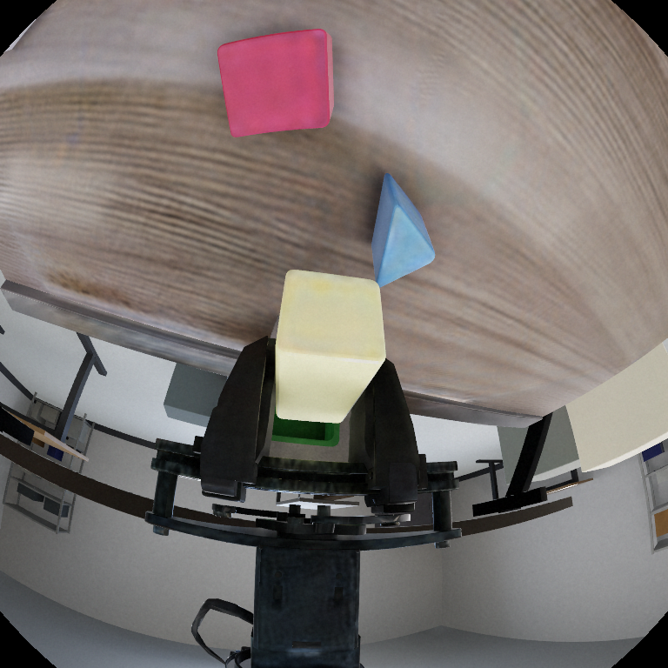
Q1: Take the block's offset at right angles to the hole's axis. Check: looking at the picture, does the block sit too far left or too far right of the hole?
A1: Too far right
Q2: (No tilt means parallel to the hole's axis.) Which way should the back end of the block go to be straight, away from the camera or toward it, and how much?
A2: Away from the camera, 4 degrees.
